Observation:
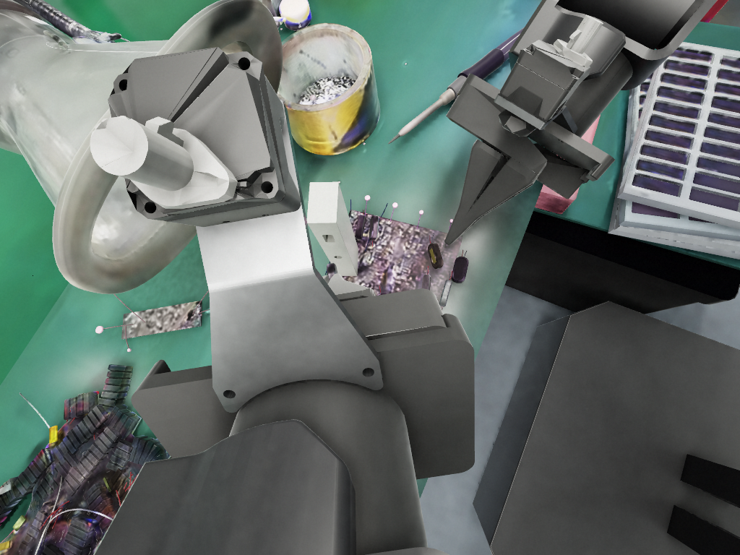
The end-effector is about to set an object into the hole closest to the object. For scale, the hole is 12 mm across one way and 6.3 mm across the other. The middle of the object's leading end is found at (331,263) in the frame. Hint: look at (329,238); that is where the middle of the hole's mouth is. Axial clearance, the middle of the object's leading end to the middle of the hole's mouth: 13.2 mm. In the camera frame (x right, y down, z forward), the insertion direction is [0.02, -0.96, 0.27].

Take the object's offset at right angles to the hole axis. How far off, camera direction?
7.9 mm too far from the camera.
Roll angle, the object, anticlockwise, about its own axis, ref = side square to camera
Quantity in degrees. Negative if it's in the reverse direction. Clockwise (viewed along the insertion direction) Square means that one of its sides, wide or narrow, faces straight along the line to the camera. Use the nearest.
8
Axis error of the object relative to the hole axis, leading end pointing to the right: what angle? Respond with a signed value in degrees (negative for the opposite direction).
-10
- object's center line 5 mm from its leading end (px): (332,271)
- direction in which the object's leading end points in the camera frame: [-0.15, -0.95, 0.27]
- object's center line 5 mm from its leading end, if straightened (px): (330,271)
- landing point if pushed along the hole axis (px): (332,243)
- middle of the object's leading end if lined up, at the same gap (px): (327,259)
